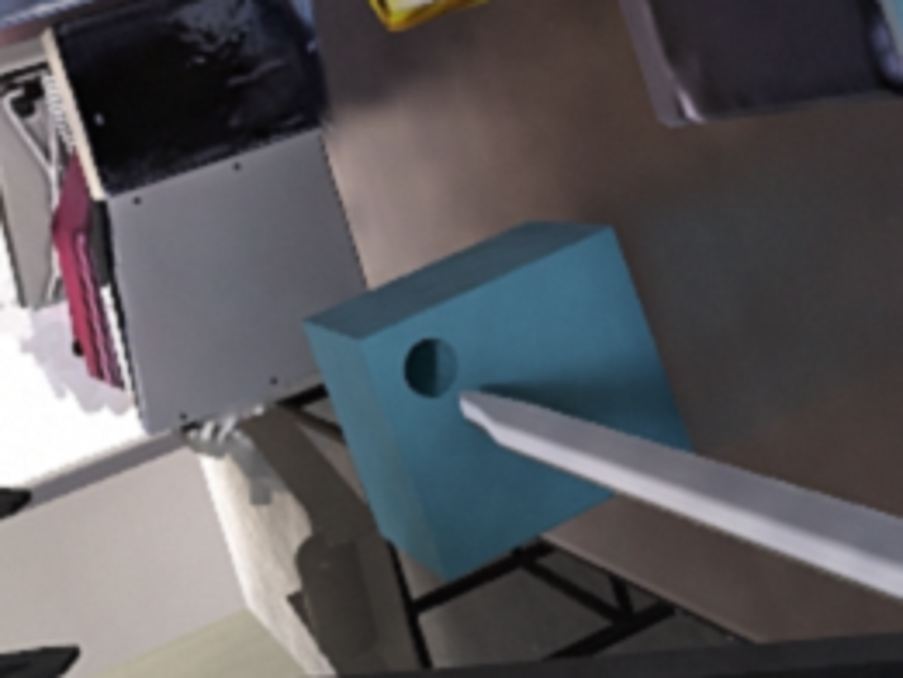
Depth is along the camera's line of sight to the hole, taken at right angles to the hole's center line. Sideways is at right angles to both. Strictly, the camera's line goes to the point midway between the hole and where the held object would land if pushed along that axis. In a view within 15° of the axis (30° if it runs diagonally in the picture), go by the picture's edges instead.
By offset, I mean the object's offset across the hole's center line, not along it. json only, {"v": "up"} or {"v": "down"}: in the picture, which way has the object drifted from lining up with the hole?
{"v": "down"}
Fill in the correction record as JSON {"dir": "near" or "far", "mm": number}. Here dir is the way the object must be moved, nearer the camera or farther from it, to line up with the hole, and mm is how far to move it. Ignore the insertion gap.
{"dir": "near", "mm": 7}
